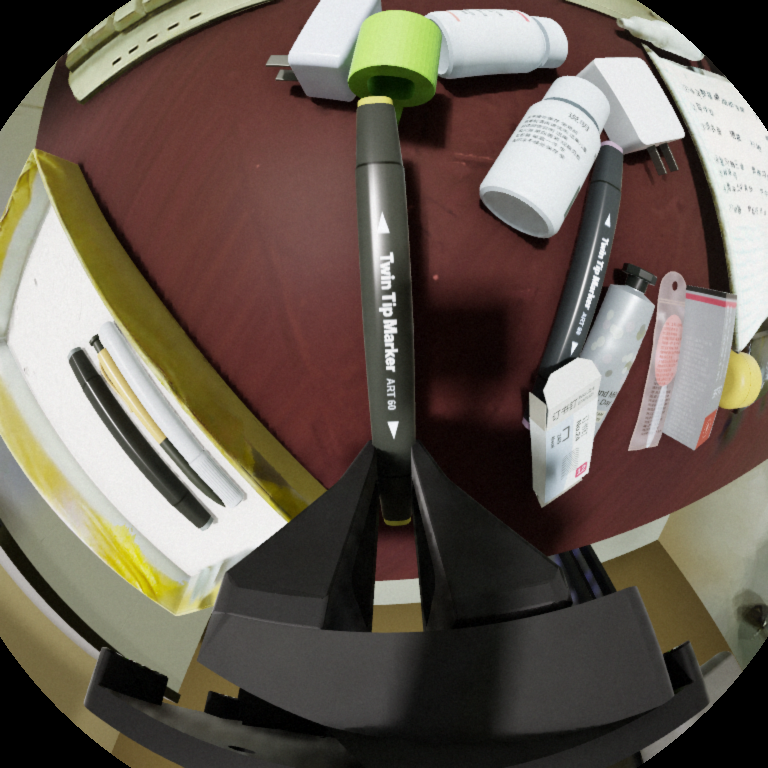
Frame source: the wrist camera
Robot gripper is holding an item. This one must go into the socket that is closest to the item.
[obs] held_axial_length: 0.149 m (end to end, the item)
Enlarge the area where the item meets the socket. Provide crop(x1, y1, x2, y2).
crop(240, 30, 460, 250)
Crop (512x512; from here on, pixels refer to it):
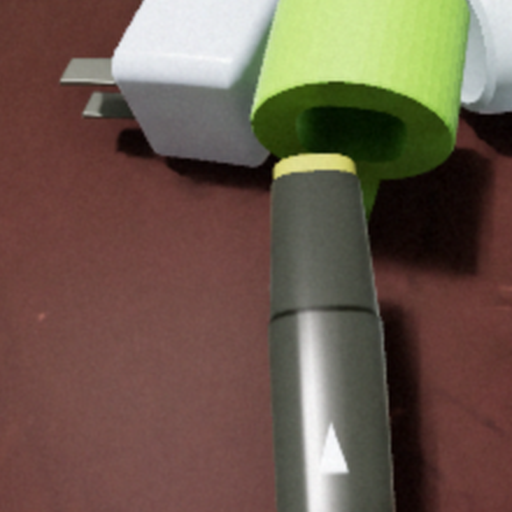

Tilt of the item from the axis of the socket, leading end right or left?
left

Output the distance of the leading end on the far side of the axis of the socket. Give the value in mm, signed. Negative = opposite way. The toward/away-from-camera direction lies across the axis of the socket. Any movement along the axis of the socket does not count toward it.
-3.3

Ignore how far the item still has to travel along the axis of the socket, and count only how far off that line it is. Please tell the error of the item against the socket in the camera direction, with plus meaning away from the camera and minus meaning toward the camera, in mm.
-3.3 mm

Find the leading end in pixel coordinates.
(314, 171)

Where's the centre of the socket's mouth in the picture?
(351, 135)

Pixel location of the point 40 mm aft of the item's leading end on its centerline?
(330, 430)

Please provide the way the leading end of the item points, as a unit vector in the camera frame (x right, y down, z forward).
[-0.06, -0.95, -0.32]

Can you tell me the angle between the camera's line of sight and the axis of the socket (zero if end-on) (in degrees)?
56.9 degrees

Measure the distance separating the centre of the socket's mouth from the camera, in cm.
12.1 cm

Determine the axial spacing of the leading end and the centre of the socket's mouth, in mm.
9.6 mm

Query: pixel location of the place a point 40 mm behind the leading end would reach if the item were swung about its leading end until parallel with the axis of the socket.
(273, 431)

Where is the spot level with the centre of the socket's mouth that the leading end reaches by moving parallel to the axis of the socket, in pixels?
(324, 120)

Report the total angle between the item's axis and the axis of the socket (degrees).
10.7 degrees
